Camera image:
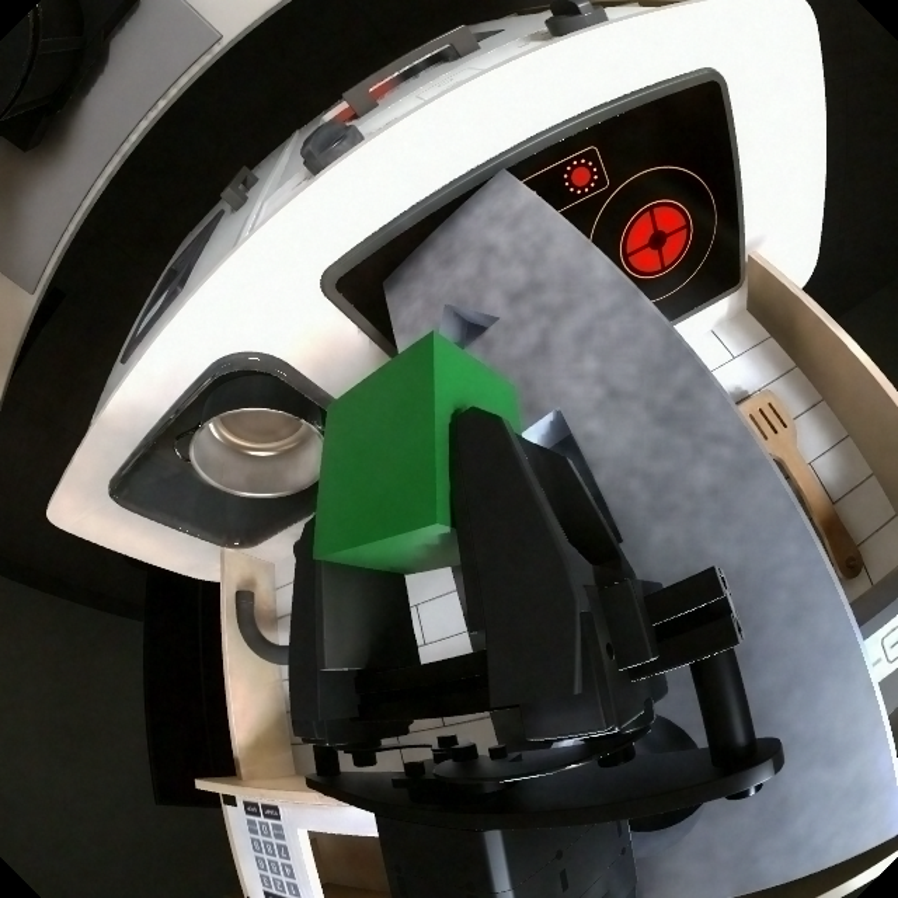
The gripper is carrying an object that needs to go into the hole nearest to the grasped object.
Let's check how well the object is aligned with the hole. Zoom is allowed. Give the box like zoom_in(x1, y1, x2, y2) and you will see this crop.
zoom_in(180, 300, 640, 760)
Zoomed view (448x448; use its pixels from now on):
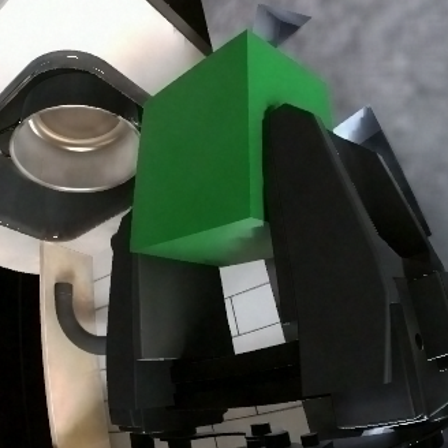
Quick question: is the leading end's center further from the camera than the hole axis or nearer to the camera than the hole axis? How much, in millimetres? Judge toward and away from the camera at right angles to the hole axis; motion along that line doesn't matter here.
2.3 mm further
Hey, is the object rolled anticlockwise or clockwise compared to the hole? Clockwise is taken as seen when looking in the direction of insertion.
Clockwise
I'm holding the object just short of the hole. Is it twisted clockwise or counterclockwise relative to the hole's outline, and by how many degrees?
Clockwise, 15 degrees.
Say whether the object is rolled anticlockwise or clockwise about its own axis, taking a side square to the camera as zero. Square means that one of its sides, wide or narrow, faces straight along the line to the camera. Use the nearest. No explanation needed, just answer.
Anticlockwise
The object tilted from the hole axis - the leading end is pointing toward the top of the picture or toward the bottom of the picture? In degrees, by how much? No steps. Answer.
0°
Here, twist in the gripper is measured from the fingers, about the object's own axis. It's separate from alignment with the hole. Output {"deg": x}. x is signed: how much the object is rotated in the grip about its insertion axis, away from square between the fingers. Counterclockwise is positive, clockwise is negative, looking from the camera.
{"deg": -10}
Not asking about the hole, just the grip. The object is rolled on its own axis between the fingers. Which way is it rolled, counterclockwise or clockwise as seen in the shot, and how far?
Clockwise, 10°
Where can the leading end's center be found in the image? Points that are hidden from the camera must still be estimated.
x=272, y=179
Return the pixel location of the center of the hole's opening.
x=336, y=202
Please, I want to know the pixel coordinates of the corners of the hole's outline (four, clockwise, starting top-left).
x=265, y=177, x=368, y=103, x=431, y=234, x=301, y=301
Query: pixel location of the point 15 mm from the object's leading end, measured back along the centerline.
x=226, y=162
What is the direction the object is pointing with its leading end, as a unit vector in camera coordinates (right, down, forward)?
[0.68, 0.31, 0.66]
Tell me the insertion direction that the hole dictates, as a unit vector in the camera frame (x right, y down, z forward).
[0.67, 0.30, 0.68]
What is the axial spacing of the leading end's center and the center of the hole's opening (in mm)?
25.6
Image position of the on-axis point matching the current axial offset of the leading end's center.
x=279, y=181
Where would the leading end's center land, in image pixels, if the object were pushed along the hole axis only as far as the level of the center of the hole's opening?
x=330, y=201
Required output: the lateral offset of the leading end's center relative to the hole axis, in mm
2.3
